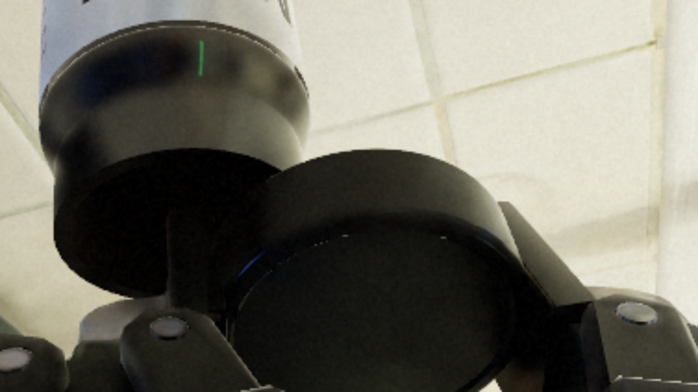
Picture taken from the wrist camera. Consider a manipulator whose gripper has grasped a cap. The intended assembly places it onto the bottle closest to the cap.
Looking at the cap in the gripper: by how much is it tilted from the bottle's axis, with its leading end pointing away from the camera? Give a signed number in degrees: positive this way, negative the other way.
+12
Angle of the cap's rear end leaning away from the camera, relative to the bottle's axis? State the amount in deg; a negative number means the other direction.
-12
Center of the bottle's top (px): [183, 232]
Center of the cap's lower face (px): [356, 265]
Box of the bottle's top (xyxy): [53, 148, 312, 302]
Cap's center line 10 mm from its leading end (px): [367, 315]
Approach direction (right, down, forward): [-0.06, -0.79, 0.62]
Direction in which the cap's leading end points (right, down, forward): [-0.03, -0.64, 0.77]
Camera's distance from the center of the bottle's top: 16.0 cm
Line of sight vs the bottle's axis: 54 deg
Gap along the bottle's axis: 8.1 mm
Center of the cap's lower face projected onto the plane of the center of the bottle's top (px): [347, 221]
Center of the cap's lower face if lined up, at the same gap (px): [186, 277]
